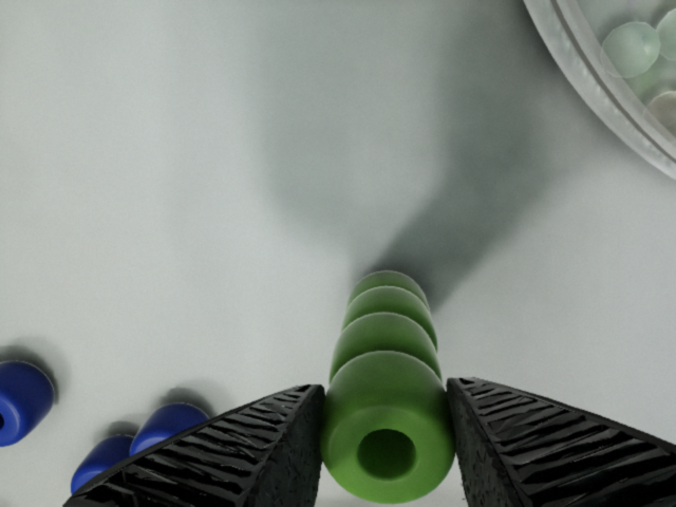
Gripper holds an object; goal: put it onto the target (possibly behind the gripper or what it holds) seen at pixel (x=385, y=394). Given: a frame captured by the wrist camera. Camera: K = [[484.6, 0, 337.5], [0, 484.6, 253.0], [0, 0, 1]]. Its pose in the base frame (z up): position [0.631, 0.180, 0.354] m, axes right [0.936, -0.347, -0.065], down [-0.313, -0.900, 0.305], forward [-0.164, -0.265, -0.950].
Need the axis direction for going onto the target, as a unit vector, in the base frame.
[0.00, 0.00, -1.00]
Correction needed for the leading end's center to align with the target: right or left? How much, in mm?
0 mm
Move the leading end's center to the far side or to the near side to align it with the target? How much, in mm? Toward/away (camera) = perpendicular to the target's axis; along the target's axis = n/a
0 mm
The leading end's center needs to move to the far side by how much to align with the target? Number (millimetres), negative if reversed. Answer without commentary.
0
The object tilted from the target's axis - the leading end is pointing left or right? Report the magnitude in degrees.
1.0° right
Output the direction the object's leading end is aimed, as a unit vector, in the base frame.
[0.02, -0.01, -1.00]
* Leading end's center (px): (385, 397)
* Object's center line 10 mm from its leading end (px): (386, 425)
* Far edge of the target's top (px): (387, 440)
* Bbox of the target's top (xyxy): [331, 345, 441, 440]
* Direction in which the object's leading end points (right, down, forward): [0.08, -0.31, 0.95]
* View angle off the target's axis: 34.0°
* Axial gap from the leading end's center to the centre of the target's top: 2 mm
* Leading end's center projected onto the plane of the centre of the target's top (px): (385, 394)
